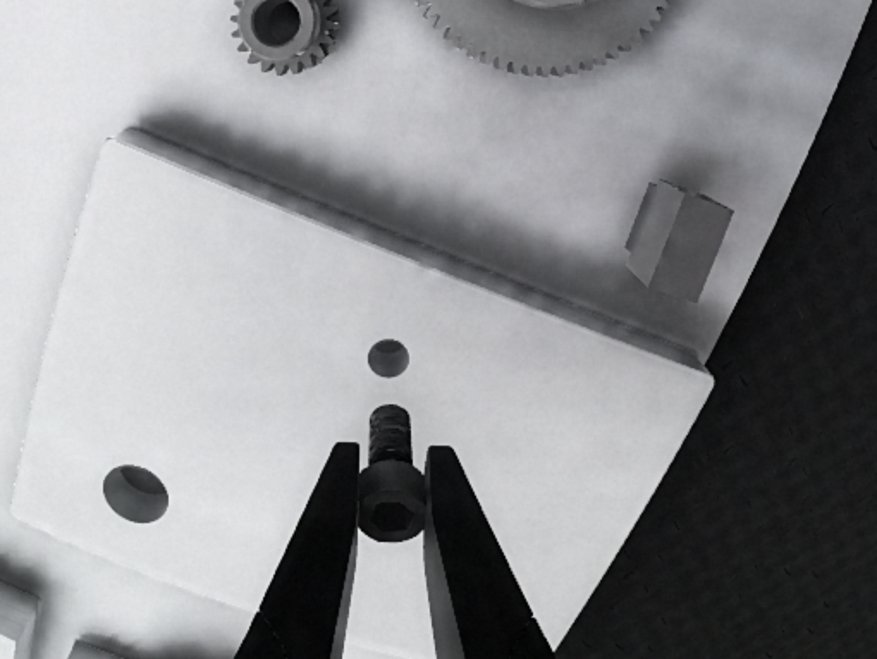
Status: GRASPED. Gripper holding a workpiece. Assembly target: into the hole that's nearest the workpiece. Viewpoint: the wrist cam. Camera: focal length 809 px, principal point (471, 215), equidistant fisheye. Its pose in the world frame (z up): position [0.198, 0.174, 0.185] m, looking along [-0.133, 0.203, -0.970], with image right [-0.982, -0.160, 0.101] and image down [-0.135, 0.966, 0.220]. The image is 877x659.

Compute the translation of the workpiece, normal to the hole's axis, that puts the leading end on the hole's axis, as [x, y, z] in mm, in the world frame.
[0.3, -2.3, 0.0]
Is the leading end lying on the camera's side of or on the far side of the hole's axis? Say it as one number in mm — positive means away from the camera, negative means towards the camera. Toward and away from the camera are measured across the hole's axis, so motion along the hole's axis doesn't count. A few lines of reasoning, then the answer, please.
Leading end at (389, 419), hole at (388, 358)
Gap along the axis ≈ 24.6 mm
Pushed straight in, it lands at (388, 368)
Its miss has a component of 9.7 px away from the camera
Scale that way ≈ 4.16 px/mm
Offset = 9.7 / 4.16 = 2.3 mm
So: 2.3
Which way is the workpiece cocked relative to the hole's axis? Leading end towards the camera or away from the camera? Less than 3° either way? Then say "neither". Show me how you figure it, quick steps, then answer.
If it were straight, the workpiece would be seen about 27° from end-on
It's seen about 35° from end-on
Its rear end leans 35 - 27 = 8° away from the camera, so its leading end points towards the camera
So: towards
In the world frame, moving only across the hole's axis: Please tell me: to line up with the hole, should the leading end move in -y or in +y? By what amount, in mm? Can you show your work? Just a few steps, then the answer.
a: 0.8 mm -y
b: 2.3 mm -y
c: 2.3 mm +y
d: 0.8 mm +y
Move right ≈ 0.0 mm, along [-0.99, -0.14, 0.00]
Move away from the camera ≈ -2.3 mm, along [-0.14, 0.99, 0.00]
y: 0.0 × -0.14 + -2.3 × 0.99 = -2.3 mm
So: b
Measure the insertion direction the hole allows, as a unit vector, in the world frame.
[0.00, 0.00, -1.00]
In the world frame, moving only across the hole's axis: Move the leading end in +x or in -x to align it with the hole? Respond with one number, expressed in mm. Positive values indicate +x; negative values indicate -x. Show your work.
Move right ≈ 0.0 mm, along [-0.99, -0.14, 0.00]
Move away from the camera ≈ -2.3 mm, along [-0.14, 0.99, 0.00]
x: 0.0 × -0.99 + -2.3 × -0.14 = 0.3 mm
So: 0.3
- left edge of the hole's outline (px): (368, 358)
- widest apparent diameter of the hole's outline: 41 px
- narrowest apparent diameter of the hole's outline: 37 px
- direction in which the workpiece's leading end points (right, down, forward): [-0.10, -0.36, 0.93]
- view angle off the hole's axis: 23°
